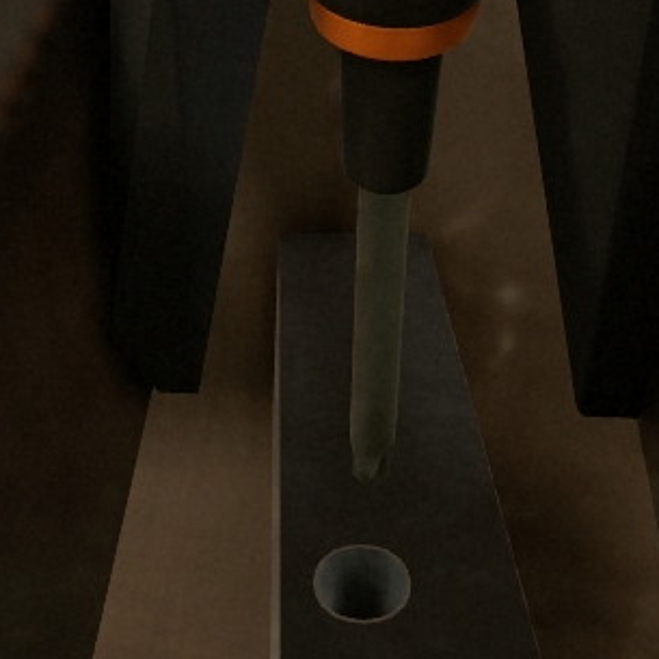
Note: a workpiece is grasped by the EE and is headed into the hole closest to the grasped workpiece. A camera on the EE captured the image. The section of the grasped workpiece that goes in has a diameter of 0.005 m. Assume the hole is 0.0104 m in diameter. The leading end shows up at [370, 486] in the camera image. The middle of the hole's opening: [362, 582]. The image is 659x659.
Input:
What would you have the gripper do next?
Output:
Tilt the workpiece's back end 17 degrees away from the viewer, pivoting on its leading end. Then guide it straight in.
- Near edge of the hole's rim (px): [360, 620]
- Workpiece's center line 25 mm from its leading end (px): [377, 327]
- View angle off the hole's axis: 48 degrees
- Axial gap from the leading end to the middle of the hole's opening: 12.3 mm
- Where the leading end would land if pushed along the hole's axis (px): [365, 583]
